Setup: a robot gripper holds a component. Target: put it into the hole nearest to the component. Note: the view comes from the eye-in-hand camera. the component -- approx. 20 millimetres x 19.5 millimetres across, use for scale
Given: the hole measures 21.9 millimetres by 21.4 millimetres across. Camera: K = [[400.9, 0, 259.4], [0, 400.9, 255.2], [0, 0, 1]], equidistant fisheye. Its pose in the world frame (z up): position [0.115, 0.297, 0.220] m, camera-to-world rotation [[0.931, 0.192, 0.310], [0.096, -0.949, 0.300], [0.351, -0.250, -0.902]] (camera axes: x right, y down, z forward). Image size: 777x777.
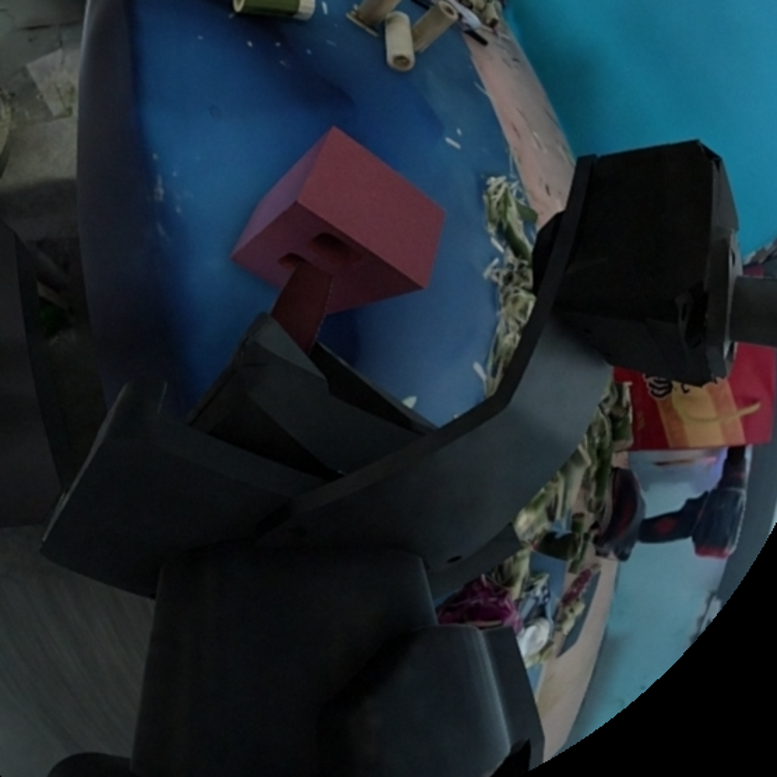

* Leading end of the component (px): [313, 274]
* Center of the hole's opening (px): [333, 250]

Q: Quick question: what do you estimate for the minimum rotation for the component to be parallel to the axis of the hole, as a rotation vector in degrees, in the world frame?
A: [0, 0, -1]

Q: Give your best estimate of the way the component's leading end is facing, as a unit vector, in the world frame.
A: [0.33, 0.94, 0.01]

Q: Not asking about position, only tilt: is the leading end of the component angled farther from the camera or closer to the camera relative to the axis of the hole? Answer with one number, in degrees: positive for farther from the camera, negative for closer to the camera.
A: -1

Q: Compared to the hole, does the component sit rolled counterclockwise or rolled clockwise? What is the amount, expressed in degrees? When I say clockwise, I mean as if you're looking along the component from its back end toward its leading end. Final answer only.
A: 14° counterclockwise

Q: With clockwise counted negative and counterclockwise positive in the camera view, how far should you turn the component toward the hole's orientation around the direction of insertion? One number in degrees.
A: -14°
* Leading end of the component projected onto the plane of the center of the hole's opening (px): [325, 245]

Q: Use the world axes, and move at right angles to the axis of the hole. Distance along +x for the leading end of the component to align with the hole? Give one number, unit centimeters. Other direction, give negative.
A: 0.42
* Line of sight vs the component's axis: 67°
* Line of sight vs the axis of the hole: 62°
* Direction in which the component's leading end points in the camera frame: [0.40, -0.83, 0.38]

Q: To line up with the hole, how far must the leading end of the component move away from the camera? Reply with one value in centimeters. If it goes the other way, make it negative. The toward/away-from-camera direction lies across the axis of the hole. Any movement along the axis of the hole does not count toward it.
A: 0.16
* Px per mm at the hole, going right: 2.3
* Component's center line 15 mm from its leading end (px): [300, 305]
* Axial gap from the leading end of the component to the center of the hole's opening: 1.48 cm
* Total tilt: 1°
